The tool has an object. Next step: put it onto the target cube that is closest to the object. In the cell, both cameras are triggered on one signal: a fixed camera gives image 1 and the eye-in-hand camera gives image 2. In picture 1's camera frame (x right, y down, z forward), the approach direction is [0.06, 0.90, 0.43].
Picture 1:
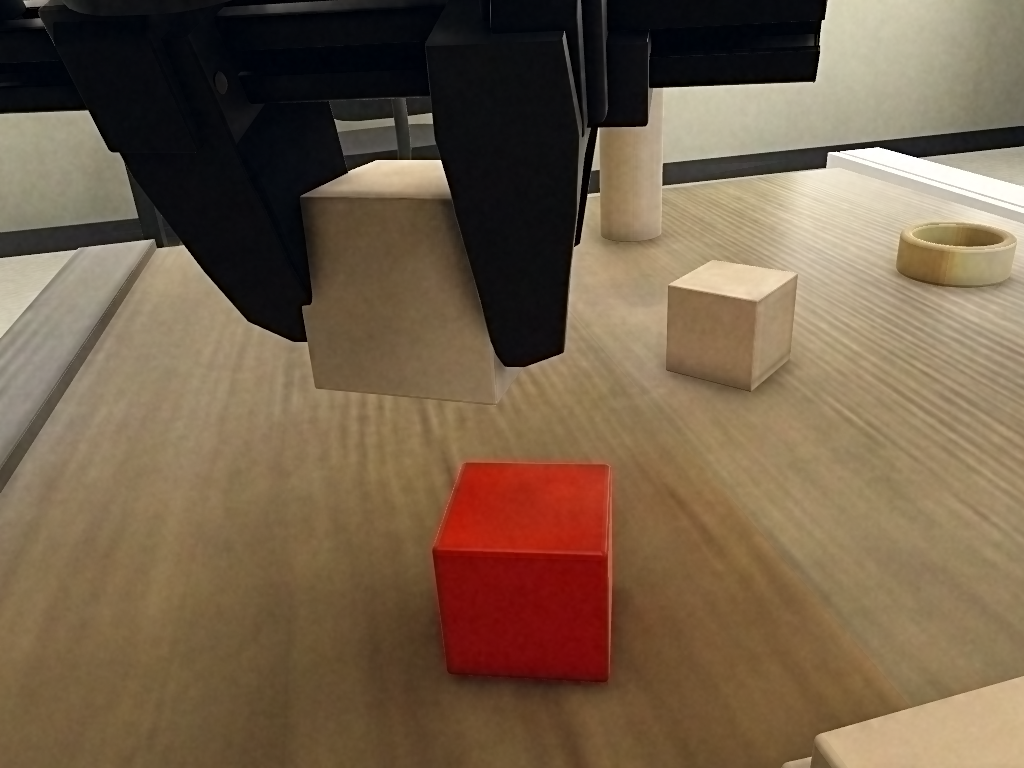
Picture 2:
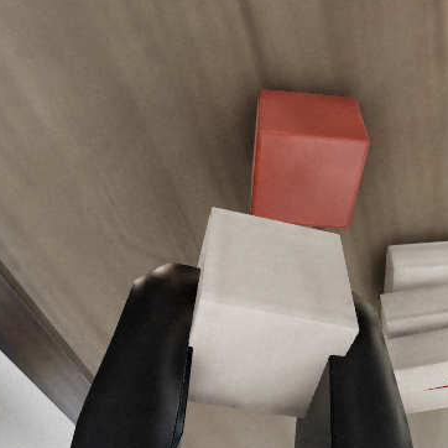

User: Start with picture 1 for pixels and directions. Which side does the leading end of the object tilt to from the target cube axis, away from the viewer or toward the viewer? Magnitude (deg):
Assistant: 1° toward
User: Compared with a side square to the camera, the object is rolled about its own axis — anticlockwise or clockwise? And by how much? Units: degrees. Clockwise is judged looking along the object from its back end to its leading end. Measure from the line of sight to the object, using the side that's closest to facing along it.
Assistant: 24° clockwise
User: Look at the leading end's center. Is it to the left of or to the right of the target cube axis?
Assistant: left
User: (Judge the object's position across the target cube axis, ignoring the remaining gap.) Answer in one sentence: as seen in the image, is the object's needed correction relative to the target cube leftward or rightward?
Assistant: Its needed correction is rightward.
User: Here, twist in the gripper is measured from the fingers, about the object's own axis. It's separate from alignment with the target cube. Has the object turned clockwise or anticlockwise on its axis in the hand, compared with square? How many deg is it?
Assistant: 6° clockwise
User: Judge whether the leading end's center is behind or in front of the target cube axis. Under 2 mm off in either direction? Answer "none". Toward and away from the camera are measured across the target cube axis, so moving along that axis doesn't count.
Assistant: in front
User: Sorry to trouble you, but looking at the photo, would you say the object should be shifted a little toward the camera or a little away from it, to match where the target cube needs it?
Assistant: away
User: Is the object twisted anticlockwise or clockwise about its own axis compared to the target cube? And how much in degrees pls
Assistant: 10° clockwise
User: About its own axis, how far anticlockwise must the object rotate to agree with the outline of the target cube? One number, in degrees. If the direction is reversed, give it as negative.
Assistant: 10
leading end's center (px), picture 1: (439, 359)
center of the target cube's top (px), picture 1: (527, 502)
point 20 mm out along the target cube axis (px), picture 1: (521, 401)
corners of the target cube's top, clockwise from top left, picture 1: (461, 459), (611, 461), (608, 555), (429, 549)
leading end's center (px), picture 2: (260, 269)
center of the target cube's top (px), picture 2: (306, 184)
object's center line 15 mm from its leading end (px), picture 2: (260, 315)
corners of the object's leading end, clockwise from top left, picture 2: (211, 205), (340, 233), (300, 321), (189, 300)
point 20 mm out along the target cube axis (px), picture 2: (311, 228)
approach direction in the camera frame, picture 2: [0.00, -0.66, 0.75]
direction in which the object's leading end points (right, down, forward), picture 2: [-0.01, -0.64, 0.77]
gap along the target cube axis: 30 mm
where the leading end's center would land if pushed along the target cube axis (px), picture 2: (261, 197)
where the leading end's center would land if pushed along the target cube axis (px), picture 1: (456, 518)
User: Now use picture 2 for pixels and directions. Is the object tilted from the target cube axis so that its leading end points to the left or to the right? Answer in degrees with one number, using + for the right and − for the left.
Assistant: -1
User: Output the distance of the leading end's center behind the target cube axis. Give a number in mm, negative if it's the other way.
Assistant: 3
